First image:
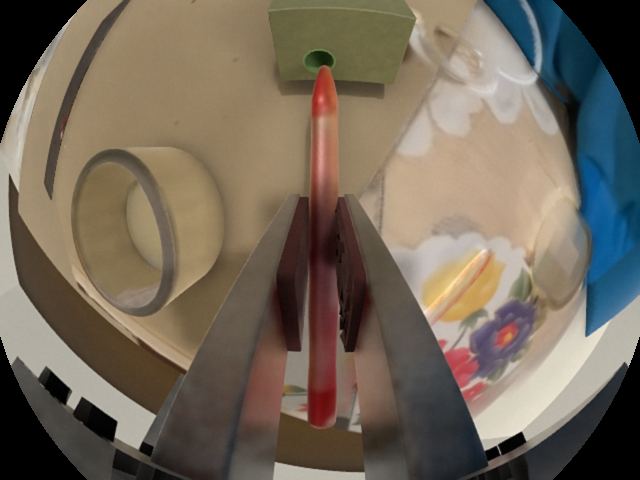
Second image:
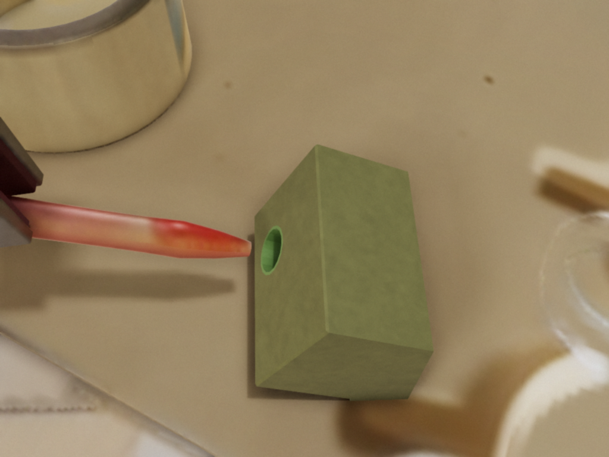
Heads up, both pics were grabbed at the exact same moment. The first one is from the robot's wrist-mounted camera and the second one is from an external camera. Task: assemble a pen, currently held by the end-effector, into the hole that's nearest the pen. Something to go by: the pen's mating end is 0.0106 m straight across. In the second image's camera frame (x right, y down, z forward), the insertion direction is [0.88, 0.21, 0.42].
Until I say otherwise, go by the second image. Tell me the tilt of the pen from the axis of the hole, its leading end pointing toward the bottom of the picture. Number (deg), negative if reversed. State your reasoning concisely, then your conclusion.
Leading end at (249, 249)
50 mm back along its center line: (69, 224)
If it were straight, that would be at (73, 210)
The difference has a component of 14.9 px toward the bottom of the picture
At about 3.8 px/mm, that's 14.9 / 3.8 = 3.9 mm
Its tail end leans asin(3.9 / 50) = 4° that way, so its leading end points toward the top of the picture
=> -4

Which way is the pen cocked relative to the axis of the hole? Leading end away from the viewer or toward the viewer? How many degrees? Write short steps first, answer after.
If it were straight, the pen would be seen about 69° from end-on
It's seen about 76° from end-on
Its tail end leans 76 - 69 = 7° away from the viewer, so its leading end points toward the viewer
=> toward, 7 degrees

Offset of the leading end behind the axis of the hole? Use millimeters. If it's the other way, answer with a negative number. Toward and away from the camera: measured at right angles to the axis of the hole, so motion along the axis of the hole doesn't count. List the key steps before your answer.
The second image: leading end at (249, 249), hole at (271, 250)
The first image: leading end at (324, 68), hole at (319, 61)
Let g be the gap along the axis, d the offset away from the second image's camera, and s the offset downward in the second image
s ≈ 1.1 mm
In the second image it looks 6.3 mm out along the axis: 0.92 g + 0.38 d = 6.3
In the first image it looks 2.4 mm across the axis (right is positive): -0.52 d + 0.86 s = 2.4
Solving: g = 8.0 mm, d = -2.8 mm
=> -2.8
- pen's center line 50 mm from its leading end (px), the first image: (324, 173)
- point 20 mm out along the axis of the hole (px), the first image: (318, 88)
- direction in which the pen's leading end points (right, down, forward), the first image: [0.01, -1.00, 0.02]
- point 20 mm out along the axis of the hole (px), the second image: (208, 236)
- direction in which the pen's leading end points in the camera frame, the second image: [0.94, 0.14, 0.31]
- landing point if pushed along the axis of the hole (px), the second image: (274, 254)
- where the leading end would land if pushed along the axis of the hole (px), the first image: (324, 58)
